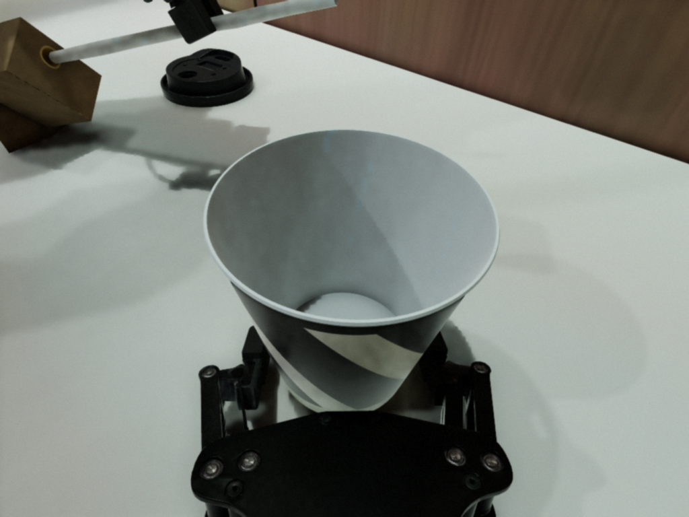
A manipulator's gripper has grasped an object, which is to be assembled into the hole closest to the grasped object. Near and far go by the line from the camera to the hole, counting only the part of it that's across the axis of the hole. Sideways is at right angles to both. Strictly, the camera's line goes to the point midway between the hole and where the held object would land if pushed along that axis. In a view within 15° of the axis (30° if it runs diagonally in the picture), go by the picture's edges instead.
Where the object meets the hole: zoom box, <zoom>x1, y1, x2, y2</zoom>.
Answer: <zoom>0, 0, 100, 100</zoom>
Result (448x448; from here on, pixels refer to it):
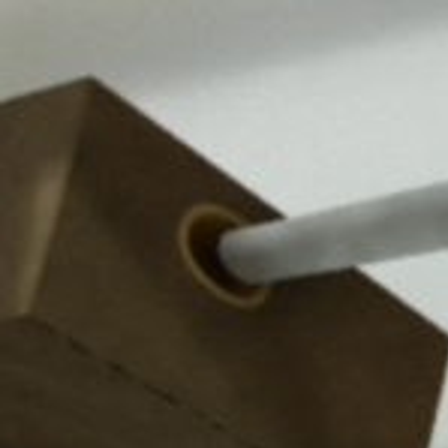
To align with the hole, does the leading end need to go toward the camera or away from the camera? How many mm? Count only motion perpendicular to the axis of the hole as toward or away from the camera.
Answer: 2.2 mm toward
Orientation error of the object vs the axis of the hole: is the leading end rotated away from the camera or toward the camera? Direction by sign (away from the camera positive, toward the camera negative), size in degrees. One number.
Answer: 0
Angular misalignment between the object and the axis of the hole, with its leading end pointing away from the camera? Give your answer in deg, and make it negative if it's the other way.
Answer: 0
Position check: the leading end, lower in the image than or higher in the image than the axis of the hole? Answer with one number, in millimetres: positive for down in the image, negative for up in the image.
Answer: +0.6
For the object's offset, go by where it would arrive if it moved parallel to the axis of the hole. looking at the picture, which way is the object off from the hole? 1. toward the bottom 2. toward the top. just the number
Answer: 1
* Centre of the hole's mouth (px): (227, 256)
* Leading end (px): (244, 257)
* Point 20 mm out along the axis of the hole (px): (319, 235)
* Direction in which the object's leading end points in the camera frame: [-0.95, -0.02, 0.31]
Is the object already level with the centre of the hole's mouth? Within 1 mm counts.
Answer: Yes
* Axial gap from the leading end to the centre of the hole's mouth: 0.5 mm
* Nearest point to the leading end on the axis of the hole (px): (229, 255)
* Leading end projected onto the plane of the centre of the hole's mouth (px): (242, 258)
